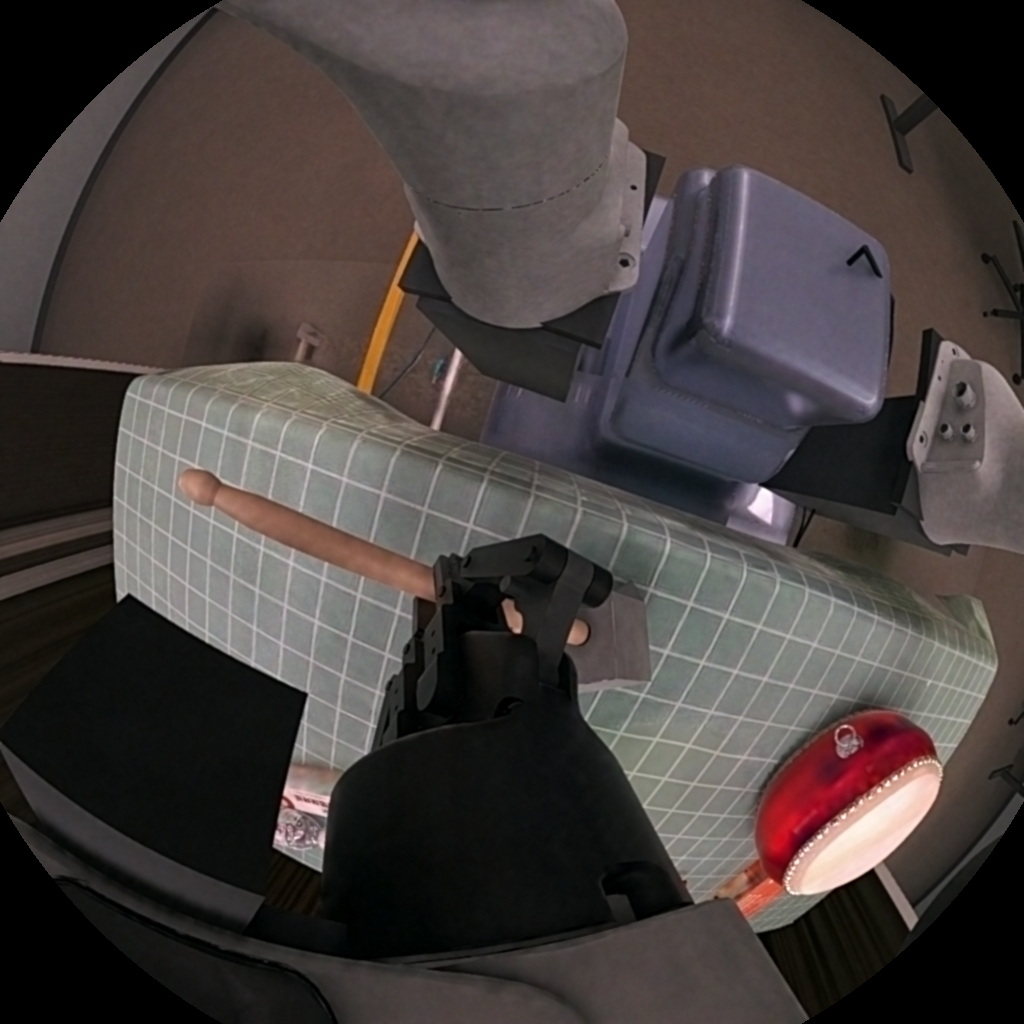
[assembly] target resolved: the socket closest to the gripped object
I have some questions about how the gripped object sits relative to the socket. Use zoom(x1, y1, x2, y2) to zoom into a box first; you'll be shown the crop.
zoom(540, 610, 640, 710)
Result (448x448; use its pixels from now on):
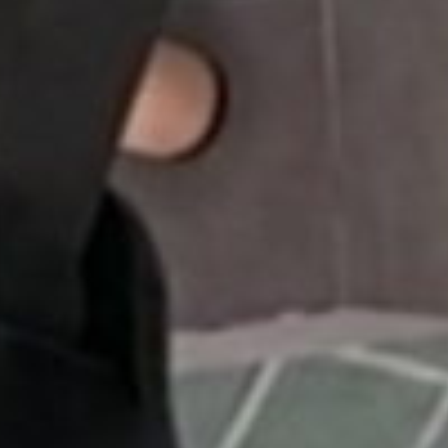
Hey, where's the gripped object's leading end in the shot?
[183, 105]
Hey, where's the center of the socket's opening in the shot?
[185, 104]
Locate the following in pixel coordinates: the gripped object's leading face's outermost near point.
[220, 113]
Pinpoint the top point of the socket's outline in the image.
[198, 48]
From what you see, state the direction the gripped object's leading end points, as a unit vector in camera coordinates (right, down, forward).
[0.76, 0.39, 0.52]
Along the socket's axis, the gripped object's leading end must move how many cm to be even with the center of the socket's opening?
0.2 cm
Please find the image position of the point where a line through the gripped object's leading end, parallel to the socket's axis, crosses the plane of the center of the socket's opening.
[193, 108]
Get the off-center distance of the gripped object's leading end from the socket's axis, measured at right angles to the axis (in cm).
0.2 cm
